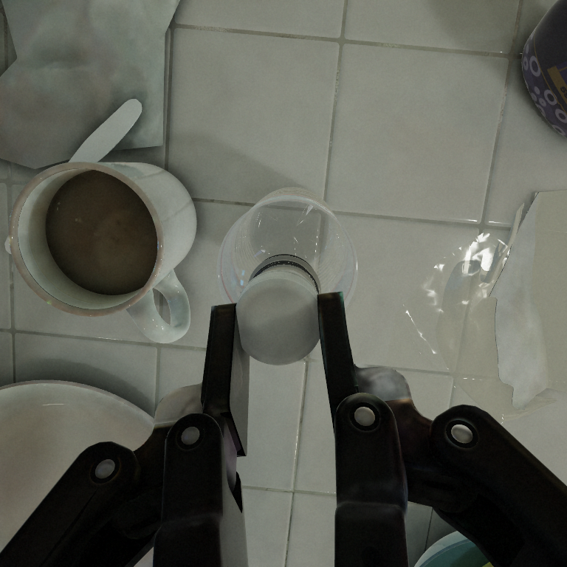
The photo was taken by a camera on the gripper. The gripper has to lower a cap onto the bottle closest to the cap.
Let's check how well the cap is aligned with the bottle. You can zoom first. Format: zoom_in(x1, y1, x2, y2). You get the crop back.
zoom_in(190, 240, 360, 410)
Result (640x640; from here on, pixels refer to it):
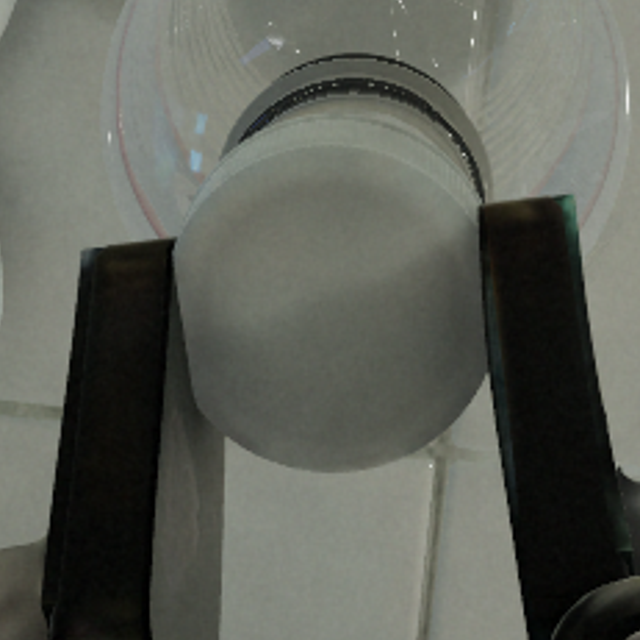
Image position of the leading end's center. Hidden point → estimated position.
(337, 272)
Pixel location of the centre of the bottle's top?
(350, 224)
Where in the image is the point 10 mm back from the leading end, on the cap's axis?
(332, 305)
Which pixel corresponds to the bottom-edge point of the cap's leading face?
(337, 428)
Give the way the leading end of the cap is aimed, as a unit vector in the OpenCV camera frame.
[0.03, -0.19, 0.98]
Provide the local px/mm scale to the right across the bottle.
10.7
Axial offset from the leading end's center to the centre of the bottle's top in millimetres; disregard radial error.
Can't tell exactly from nearly end-on: about 13 to 32 mm. A side view would help.
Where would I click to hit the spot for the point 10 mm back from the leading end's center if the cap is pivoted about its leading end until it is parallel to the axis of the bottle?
(331, 309)
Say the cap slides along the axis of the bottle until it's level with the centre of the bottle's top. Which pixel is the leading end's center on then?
(348, 191)
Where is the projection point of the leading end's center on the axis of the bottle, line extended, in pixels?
(339, 310)
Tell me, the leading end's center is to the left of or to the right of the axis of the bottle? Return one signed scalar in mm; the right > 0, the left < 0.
-0.1
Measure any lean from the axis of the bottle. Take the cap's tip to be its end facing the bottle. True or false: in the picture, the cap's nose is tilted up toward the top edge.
False
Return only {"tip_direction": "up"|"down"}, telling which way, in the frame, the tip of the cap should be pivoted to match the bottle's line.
{"tip_direction": "up"}
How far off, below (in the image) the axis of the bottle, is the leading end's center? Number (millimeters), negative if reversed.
-3.1
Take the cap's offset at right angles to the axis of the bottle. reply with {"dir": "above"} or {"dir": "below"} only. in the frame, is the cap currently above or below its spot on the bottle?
{"dir": "above"}
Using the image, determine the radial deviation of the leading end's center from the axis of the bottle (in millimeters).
3.1 mm
